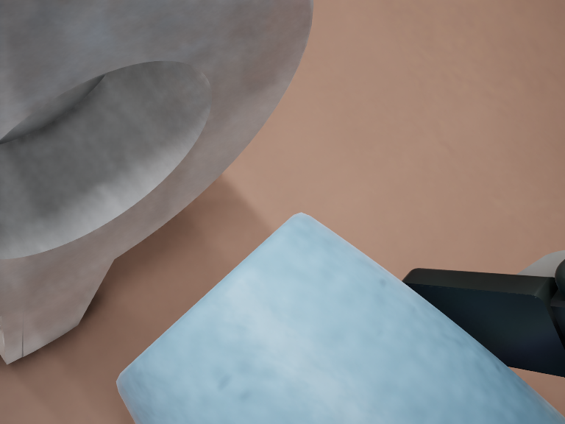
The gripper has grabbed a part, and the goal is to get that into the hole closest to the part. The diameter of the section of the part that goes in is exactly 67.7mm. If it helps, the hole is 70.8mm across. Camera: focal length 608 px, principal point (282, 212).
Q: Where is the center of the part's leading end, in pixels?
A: (209, 291)
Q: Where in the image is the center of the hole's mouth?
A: (96, 168)
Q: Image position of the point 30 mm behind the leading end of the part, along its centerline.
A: (304, 396)
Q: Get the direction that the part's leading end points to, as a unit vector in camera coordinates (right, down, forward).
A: [-0.68, -0.74, 0.02]
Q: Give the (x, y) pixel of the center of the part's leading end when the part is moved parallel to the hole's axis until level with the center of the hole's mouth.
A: (93, 139)
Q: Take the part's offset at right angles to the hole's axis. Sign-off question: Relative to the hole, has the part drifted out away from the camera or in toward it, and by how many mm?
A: In toward the camera, 13 mm
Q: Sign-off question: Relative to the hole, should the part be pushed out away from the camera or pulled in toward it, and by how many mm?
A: Out away from the camera, 13 mm
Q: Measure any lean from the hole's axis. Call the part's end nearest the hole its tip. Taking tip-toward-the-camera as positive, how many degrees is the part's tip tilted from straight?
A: 10.2 degrees
